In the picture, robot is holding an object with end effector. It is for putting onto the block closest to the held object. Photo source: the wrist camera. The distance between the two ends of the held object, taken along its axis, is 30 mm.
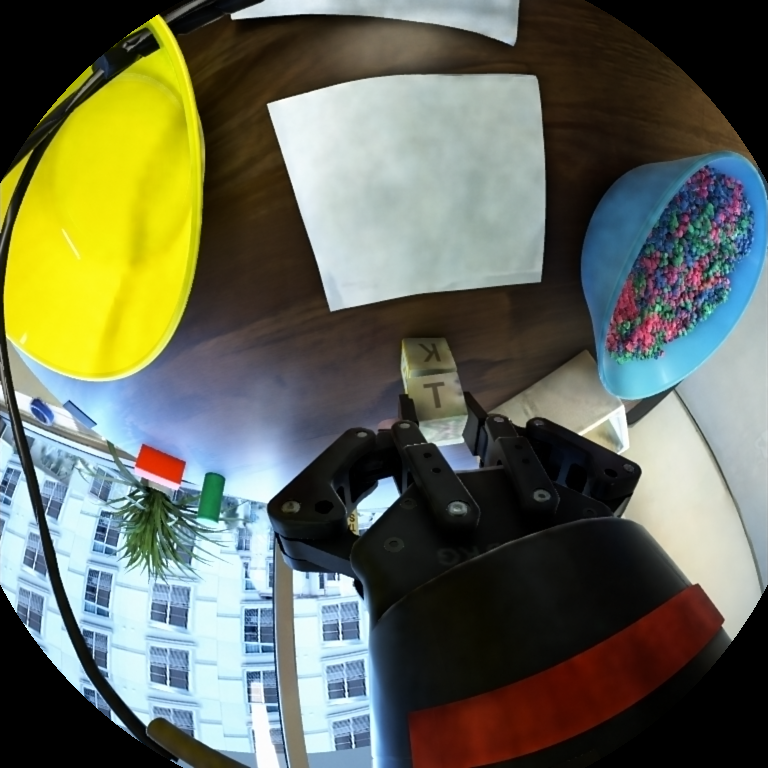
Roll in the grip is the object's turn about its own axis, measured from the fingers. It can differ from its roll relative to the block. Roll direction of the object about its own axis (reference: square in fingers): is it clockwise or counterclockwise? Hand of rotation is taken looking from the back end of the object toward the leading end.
counterclockwise
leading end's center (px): (432, 390)
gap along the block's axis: 5.8 mm
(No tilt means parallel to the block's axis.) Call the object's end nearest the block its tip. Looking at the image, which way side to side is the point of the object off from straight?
Right
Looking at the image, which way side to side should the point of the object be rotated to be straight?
Left
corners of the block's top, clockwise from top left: (409, 370), (458, 367), (449, 398), (406, 401)
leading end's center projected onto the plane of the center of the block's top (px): (430, 383)
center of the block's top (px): (431, 385)
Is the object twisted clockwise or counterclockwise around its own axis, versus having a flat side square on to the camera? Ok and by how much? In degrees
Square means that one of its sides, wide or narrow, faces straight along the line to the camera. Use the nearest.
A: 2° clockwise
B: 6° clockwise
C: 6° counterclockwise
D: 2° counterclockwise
B
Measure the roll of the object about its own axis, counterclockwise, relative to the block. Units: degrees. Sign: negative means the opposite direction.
9
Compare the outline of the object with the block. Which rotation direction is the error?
Counterclockwise
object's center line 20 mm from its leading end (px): (437, 417)
